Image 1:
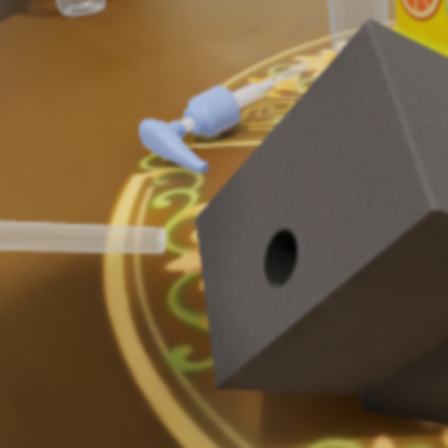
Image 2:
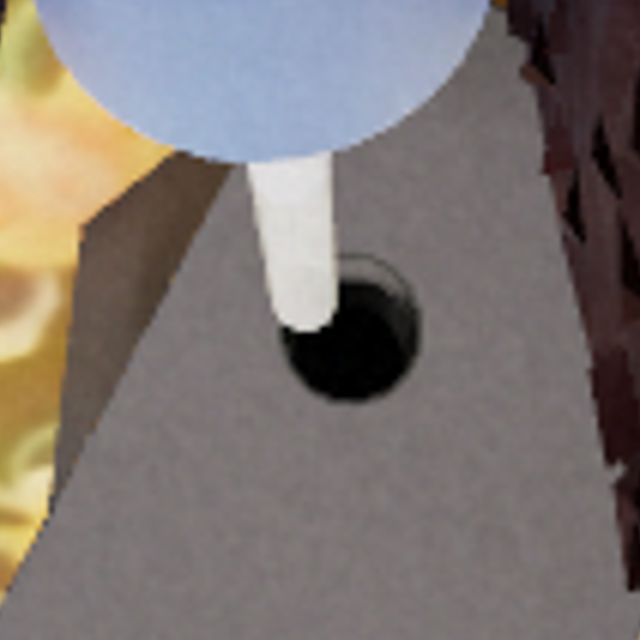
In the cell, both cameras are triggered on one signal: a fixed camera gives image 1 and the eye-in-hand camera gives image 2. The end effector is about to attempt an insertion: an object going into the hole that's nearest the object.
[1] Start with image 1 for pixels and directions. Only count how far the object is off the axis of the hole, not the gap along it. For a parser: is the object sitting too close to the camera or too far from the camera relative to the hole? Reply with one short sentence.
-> It is too close to the camera.
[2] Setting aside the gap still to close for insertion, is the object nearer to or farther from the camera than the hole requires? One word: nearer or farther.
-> nearer
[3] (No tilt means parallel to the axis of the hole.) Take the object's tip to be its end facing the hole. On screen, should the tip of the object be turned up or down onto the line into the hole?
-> down
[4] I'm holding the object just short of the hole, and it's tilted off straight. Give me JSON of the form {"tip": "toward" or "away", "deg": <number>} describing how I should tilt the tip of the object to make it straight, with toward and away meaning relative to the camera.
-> {"tip": "away", "deg": 3}
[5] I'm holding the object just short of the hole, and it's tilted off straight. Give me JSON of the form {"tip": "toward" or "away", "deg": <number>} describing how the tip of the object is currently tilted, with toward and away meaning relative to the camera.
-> {"tip": "toward", "deg": 3}
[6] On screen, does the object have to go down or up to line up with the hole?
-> Up
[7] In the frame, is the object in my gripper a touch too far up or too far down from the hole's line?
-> down
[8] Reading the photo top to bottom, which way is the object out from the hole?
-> Toward the bottom
